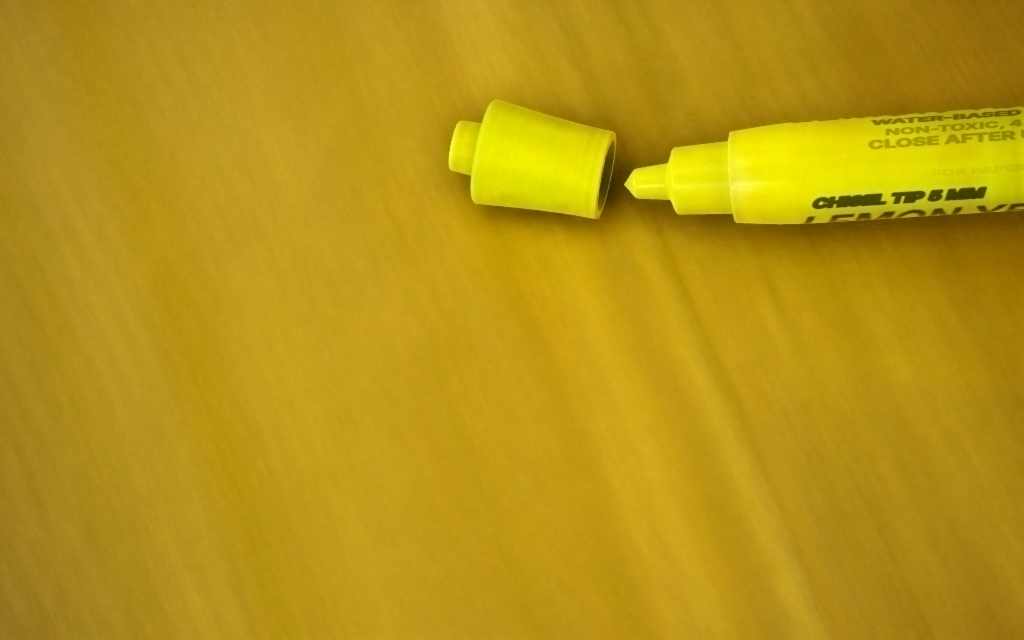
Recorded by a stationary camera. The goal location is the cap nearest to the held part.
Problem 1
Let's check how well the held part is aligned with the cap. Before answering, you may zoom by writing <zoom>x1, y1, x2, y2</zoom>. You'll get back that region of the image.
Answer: <zoom>530, 30, 810, 310</zoom>
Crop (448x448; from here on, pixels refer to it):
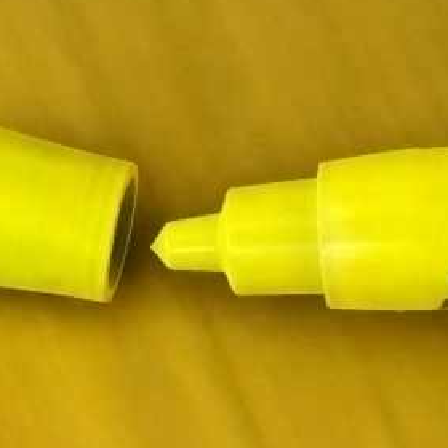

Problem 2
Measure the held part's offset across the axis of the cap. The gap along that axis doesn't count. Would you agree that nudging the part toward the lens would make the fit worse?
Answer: Yes

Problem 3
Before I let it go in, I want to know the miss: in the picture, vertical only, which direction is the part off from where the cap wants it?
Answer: Down

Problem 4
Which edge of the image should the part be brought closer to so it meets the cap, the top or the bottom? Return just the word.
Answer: top

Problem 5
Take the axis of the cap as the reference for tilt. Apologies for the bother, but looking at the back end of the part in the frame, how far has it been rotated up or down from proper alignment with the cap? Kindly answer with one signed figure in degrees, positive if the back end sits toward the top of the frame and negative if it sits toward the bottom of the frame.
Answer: +15°

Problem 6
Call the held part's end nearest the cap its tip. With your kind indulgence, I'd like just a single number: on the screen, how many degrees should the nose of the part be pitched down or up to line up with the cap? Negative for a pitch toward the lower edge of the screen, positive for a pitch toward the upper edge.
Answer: +15°

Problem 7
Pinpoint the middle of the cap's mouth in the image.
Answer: [121, 233]

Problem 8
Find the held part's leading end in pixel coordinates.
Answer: [150, 247]

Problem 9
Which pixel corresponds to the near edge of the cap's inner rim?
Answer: [114, 231]

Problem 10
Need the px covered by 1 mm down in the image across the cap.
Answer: 9.1

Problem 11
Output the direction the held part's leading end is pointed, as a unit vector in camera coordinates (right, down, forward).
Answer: [-0.99, 0.06, 0.16]

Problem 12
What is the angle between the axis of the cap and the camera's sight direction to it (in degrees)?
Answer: 83 deg

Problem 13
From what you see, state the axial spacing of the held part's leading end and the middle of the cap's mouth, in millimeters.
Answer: 4 mm
